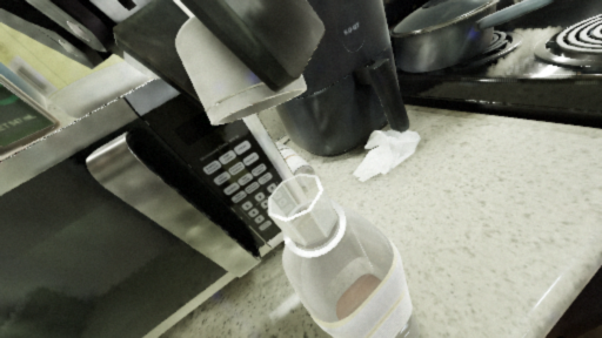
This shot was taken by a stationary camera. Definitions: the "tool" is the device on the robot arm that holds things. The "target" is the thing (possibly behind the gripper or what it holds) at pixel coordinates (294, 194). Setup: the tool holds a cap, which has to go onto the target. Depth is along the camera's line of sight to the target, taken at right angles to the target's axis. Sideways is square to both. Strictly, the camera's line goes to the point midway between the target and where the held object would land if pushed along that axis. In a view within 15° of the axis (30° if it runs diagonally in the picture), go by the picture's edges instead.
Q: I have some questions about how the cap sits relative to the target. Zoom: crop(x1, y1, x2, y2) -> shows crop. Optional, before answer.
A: crop(160, 30, 410, 280)
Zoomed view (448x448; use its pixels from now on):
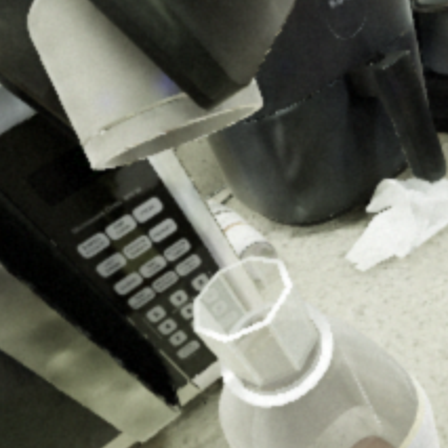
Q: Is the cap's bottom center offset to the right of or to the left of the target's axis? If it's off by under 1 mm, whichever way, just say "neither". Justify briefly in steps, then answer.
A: Bottom at x=182, y=140, target at x=240, y=294
Gap along the axis ≈ 37.1 mm
Pushed straight on, it lands at x=263, y=280
Its miss has a component of 27.2 px right
Scale that way ≈ 4.23 px/mm
Offset = 27.2 / 4.23 = 6.4 mm
Final answer: Right
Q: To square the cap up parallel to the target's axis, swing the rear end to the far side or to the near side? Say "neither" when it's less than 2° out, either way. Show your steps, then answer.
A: If it were straight, the cap would be seen about 76° from end-on
It's seen about 95° from end-on
Its rear end leans 95 - 76 = 19° to the far side, so its bottom points to the near side
Final answer: Near side
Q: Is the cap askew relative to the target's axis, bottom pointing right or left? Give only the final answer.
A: Left
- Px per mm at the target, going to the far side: 2.7
